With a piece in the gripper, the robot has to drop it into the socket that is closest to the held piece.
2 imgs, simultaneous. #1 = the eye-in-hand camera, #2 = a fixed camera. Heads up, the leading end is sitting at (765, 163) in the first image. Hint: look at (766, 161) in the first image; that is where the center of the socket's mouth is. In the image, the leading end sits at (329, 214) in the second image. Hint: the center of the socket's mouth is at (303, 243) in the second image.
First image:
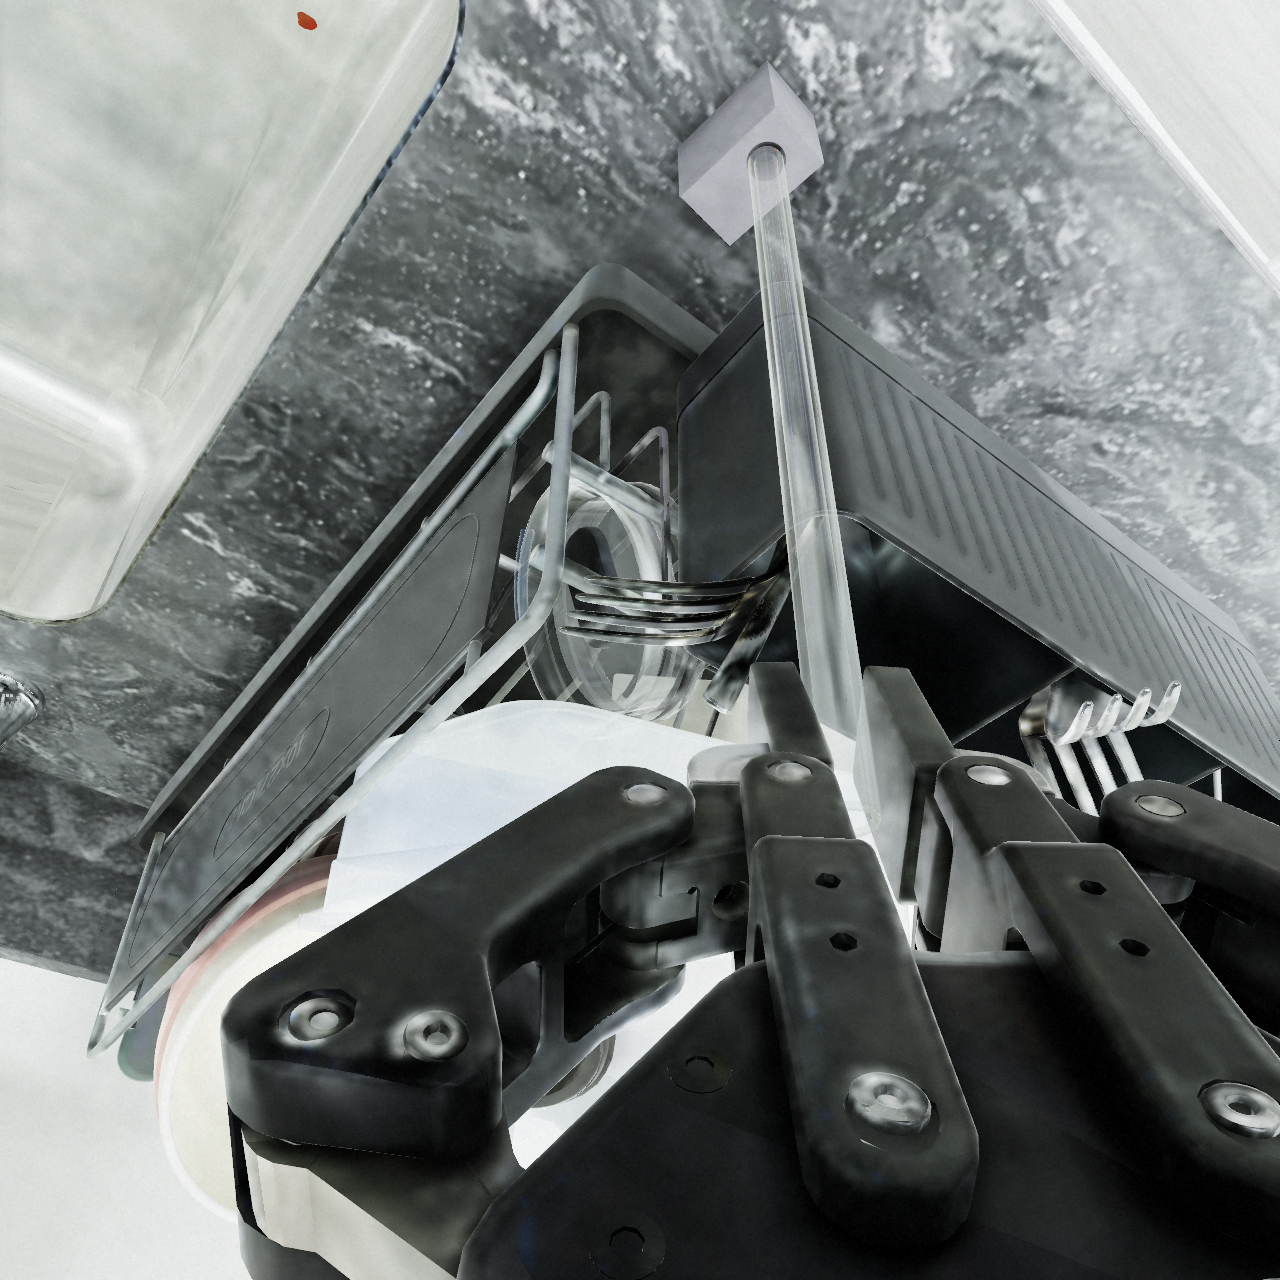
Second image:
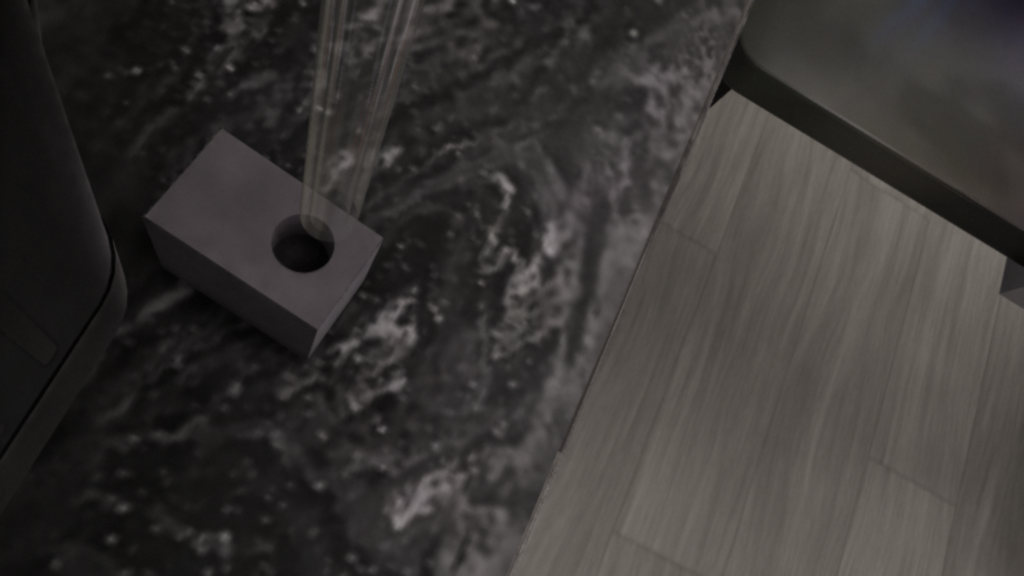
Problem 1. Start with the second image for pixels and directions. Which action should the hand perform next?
Shift the piece 3 mm left and 3 mm towards the camera. Then push it straight in.
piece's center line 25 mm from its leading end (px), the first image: (771, 208)
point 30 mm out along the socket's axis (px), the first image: (773, 212)
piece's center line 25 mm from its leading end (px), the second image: (341, 155)
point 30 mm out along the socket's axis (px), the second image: (313, 182)
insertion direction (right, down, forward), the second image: [-0.30, 0.25, 0.92]
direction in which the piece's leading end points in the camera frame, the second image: [-0.29, 0.26, 0.92]
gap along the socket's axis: 10 mm
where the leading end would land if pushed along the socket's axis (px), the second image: (324, 233)
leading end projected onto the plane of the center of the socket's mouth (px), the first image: (763, 147)
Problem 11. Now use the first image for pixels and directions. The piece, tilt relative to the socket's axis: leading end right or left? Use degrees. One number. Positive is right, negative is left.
1
